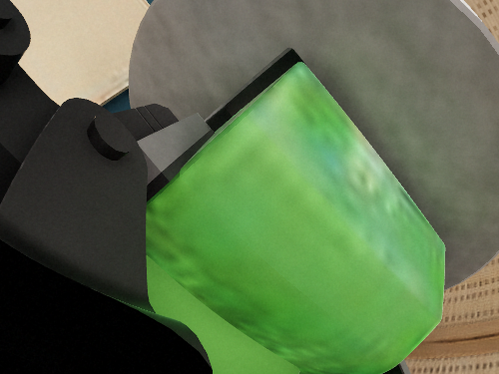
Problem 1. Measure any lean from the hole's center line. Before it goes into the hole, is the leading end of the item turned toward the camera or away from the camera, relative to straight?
away

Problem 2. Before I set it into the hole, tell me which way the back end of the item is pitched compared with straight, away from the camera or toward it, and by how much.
Toward the camera by 3°

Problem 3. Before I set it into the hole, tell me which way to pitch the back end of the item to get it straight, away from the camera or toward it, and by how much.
Away from the camera by 3°

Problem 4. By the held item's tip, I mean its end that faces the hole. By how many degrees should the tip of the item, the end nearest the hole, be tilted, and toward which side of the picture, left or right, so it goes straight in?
2° to the right

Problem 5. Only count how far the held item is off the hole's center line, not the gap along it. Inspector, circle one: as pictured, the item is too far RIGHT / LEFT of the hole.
Right

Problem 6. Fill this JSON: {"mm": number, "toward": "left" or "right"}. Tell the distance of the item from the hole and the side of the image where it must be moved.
{"mm": 5, "toward": "left"}

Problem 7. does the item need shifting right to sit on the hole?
no
